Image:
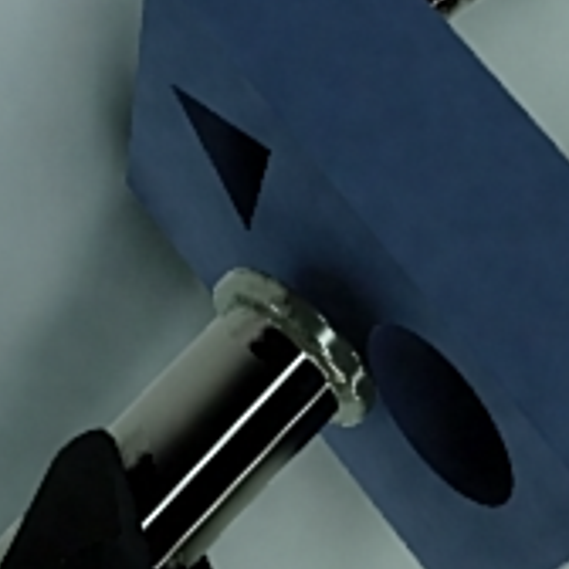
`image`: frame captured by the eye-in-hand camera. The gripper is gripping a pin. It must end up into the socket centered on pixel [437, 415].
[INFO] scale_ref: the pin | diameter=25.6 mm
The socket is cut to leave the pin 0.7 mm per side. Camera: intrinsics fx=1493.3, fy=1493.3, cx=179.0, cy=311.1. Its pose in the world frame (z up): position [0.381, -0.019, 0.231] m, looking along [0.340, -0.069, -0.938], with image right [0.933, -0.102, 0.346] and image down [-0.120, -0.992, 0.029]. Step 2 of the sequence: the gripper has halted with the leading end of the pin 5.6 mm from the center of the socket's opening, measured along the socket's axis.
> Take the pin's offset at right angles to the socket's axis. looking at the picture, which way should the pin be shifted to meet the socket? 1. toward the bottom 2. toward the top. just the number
1
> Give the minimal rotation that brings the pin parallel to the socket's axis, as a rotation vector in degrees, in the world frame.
[1, -2, -12]
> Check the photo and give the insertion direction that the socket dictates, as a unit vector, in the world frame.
[0.91, 0.41, 0.00]
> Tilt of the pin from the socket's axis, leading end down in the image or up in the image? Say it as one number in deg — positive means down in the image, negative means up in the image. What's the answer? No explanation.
-12
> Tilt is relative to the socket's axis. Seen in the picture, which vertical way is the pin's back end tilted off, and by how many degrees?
Down, 12°
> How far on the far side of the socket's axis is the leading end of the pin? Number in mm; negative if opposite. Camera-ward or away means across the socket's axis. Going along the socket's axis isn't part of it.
+8.2
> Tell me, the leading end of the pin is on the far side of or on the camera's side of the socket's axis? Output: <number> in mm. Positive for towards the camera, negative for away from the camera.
-8.2
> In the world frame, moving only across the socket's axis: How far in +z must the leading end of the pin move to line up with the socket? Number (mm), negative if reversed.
+13.4
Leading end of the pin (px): (304, 336)
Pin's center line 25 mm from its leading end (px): (173, 472)
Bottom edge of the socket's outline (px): (500, 506)
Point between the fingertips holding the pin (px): (124, 498)
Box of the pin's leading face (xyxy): [231, 264, 379, 406]
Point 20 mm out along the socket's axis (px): (311, 504)
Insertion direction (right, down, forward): [0.81, -0.52, 0.28]
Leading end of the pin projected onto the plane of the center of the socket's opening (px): (337, 314)
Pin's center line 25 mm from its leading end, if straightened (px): (147, 440)
